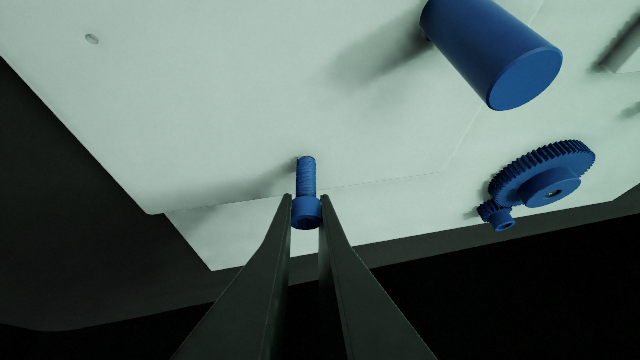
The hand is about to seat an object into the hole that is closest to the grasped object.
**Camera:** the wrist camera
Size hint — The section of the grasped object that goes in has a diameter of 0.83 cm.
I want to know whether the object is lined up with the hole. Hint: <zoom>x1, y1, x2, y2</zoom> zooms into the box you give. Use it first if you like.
<zoom>250, 120, 370, 240</zoom>
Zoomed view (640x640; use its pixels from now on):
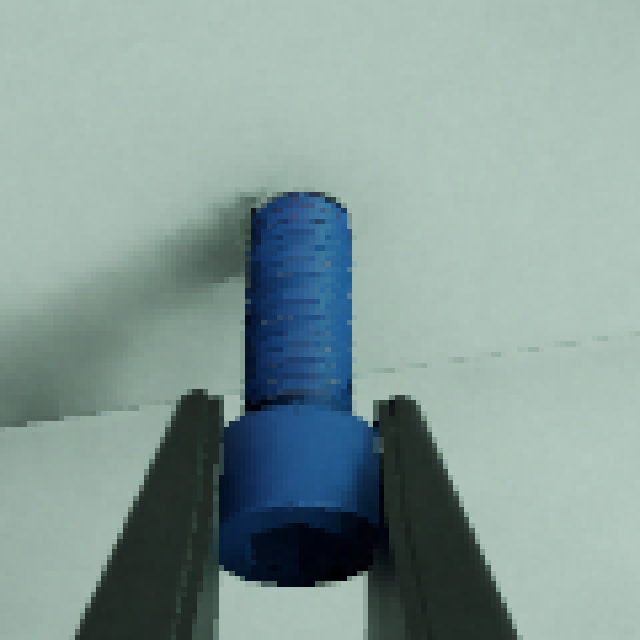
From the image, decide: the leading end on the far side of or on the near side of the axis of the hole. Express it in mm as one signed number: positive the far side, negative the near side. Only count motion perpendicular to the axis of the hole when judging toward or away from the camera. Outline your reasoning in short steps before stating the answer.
Leading end at (300, 226), hole at (294, 230)
Gap along the axis ≈ 2.7 mm
Pushed straight in, it lands at (294, 201)
Its miss has a component of 27.5 px to the near side
Scale that way ≈ 8.03 px/mm
Offset = 27.5 / 8.03 = 3.4 mm
=> -3.4
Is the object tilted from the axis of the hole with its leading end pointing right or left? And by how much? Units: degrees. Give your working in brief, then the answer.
Leading end at (300, 226)
20 mm back along its center line: (300, 445)
If it were straight, that would be at (345, 436)
The difference has a component of 45.8 px left
At about 13.98 px/mm, that's 45.8 / 13.98 = 3.3 mm
Its rear end leans asin(3.3 / 20) = 9° that way, so its leading end points right
=> 9° right
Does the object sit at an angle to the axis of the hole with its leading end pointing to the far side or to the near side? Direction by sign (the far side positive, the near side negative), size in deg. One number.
-1
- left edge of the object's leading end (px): (248, 231)
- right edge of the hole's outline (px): (348, 218)
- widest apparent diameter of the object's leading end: 105 px
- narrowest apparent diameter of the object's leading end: 65 px
